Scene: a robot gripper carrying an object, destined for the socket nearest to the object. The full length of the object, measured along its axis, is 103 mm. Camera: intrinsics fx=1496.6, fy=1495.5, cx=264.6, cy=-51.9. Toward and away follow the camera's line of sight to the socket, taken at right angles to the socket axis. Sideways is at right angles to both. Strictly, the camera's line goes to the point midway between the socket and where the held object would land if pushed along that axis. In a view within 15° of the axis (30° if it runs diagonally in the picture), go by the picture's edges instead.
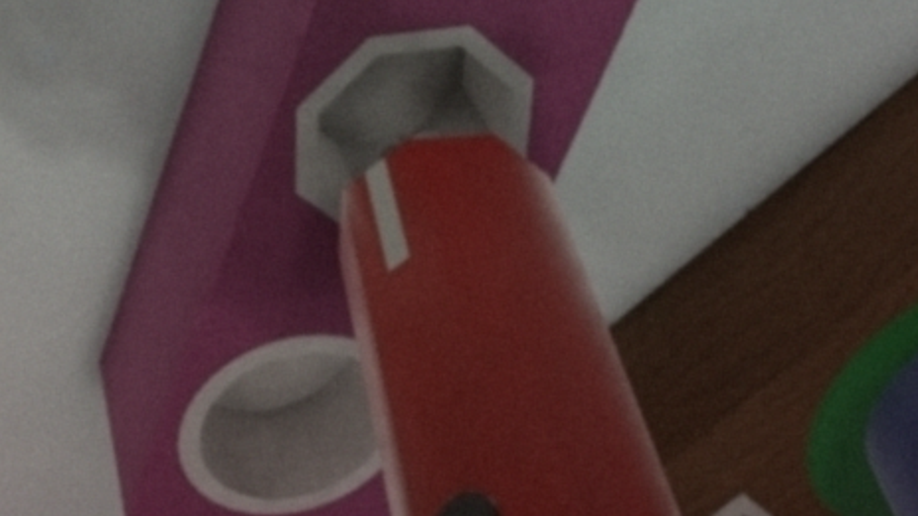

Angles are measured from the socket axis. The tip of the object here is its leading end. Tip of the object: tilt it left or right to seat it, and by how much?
Left by 8°
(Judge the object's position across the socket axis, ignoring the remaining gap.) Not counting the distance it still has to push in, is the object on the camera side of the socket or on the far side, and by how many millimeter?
On the far side, 3.0 mm.
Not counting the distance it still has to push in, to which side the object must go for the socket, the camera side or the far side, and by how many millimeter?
To the camera side, 3.0 mm.
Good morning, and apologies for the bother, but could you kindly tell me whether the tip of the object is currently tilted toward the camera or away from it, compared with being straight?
Toward
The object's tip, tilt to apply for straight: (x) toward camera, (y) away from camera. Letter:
y
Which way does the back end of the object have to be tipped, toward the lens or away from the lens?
Toward the lens
